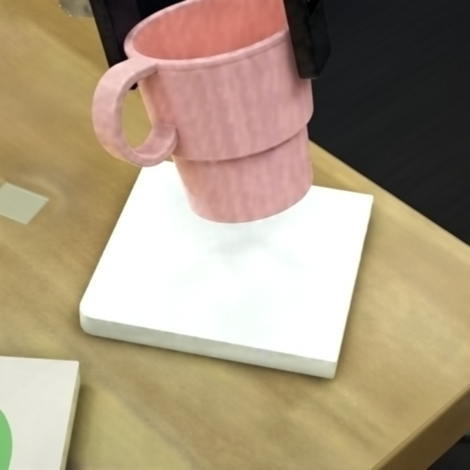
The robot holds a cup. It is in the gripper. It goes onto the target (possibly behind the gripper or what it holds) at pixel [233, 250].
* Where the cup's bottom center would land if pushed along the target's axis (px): (245, 251)
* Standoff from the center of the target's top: 31.6 mm
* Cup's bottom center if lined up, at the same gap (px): (238, 190)
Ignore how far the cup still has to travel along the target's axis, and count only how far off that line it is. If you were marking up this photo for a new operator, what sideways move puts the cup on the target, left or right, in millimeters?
Left, 4.4 mm
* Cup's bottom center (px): (250, 190)
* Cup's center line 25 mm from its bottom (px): (236, 130)
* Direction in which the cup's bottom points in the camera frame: [0.20, 0.84, 0.51]
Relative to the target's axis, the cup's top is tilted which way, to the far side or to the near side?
Far side
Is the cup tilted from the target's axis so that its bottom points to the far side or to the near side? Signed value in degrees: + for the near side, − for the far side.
12
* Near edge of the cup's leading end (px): (244, 224)
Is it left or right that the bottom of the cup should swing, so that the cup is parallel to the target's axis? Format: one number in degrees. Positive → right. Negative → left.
-15
